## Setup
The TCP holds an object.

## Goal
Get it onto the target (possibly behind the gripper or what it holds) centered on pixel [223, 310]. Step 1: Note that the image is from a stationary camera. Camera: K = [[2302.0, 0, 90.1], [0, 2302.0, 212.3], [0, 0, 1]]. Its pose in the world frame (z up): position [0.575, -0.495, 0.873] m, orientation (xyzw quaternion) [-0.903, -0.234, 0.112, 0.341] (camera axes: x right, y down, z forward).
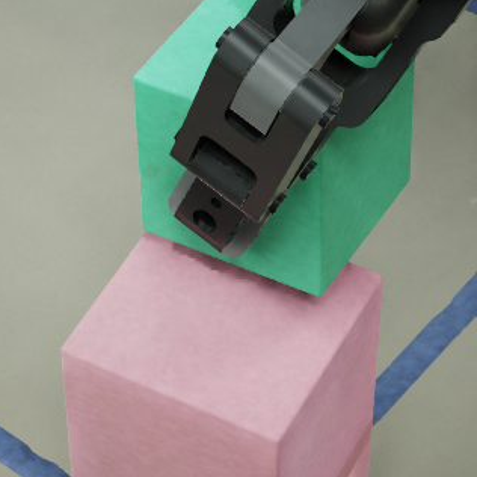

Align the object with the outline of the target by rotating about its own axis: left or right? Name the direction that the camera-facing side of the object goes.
Right

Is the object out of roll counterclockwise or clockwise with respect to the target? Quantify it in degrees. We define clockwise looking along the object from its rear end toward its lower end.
Clockwise, 2 degrees

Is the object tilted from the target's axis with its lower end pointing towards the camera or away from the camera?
Towards

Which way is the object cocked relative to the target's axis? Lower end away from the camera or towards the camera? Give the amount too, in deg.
Towards, 5 degrees

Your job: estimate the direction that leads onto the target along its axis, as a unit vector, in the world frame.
[0.00, 0.00, -1.00]

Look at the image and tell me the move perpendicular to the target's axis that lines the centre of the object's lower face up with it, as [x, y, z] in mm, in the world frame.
[2.0, -32.3, 0.0]

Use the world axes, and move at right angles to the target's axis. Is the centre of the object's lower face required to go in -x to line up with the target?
No

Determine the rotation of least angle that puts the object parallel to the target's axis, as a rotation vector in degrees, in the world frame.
[4, 4, 0]

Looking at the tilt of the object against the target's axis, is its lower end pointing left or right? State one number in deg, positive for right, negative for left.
+2

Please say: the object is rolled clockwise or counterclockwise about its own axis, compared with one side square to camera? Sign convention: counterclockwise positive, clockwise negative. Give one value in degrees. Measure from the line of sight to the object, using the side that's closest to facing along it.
-29

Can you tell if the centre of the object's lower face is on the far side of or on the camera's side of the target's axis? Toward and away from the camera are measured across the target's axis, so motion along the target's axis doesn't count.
Far side

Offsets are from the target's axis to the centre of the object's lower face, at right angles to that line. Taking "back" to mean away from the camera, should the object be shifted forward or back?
forward
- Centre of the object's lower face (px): (277, 205)
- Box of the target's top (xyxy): [57, 191, 386, 442]
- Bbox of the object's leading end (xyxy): [141, 119, 411, 299]
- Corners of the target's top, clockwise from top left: (173, 191), (386, 274), (279, 442), (57, 348)
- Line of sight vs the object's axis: 47 degrees
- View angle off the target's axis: 40 degrees
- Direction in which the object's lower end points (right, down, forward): [0.06, 0.73, 0.68]
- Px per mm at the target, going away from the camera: 3.2
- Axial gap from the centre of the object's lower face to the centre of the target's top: 5 mm
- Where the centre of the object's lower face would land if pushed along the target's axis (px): (276, 219)
